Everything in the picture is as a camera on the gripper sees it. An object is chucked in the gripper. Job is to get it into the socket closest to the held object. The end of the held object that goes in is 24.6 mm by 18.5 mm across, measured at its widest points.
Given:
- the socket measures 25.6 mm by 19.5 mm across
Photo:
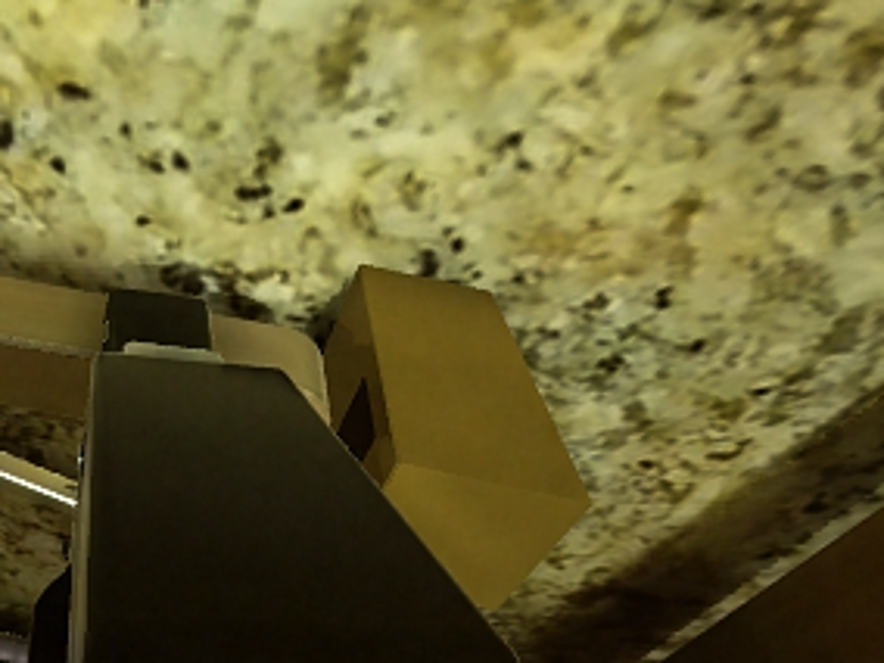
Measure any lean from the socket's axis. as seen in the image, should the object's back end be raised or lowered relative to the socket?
it should be raised.

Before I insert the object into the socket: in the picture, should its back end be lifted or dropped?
Lifted

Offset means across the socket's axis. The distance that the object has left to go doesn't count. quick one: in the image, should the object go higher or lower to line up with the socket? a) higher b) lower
b

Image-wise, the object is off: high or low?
High
